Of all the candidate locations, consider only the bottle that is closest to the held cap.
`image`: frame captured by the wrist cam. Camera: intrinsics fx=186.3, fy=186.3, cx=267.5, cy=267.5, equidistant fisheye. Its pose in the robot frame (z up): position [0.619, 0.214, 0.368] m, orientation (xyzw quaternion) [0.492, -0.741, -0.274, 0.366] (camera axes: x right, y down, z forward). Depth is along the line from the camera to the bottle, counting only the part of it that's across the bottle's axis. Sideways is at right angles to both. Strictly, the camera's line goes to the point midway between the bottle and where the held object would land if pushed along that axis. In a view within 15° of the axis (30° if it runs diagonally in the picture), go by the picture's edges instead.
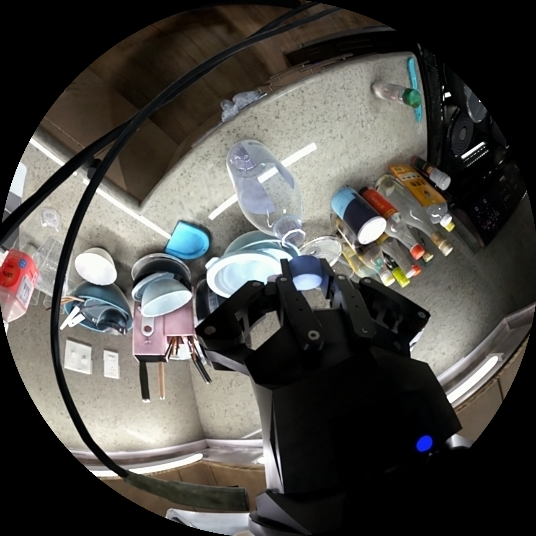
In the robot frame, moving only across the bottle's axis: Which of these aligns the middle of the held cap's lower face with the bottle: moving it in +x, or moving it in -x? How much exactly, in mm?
+x, 7.9 mm
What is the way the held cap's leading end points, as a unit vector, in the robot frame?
[-0.01, -0.28, -0.96]
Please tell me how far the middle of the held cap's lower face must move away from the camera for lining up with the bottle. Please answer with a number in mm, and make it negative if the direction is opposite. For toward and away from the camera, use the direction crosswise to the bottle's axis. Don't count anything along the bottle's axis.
-7.5
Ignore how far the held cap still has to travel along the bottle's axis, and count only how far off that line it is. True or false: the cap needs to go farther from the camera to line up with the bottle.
False
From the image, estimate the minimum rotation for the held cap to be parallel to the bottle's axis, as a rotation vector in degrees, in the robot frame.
[16, -1, 0]
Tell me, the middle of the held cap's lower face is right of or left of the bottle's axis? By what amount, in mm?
Left, 3.2 mm
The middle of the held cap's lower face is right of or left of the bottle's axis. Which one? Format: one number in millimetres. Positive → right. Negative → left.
-3.2
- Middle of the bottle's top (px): [293, 239]
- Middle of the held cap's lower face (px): [303, 264]
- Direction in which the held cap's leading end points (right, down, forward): [0.00, -0.83, 0.56]
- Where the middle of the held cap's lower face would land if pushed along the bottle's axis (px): [293, 245]
